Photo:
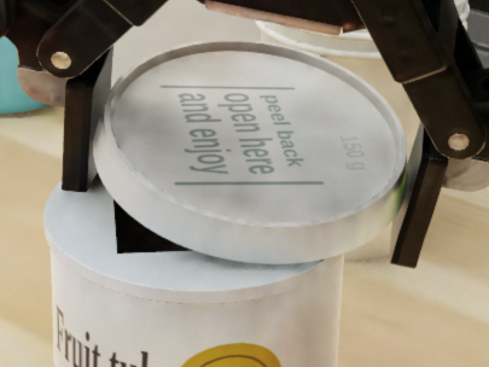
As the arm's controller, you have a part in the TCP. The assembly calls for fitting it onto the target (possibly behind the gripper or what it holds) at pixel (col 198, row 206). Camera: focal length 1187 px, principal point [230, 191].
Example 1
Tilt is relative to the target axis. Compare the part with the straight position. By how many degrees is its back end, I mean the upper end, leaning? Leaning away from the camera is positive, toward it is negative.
-13°

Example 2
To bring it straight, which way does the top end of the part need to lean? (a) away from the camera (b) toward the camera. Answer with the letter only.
a

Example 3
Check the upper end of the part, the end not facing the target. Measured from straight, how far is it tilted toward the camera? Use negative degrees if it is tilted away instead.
13°

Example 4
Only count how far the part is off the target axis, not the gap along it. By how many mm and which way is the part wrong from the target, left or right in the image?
12.8 mm right

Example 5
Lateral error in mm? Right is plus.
12.8 mm

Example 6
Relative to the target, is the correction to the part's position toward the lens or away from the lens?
Toward the lens

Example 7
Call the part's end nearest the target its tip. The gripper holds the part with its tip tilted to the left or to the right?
The tip is tilted to the left.
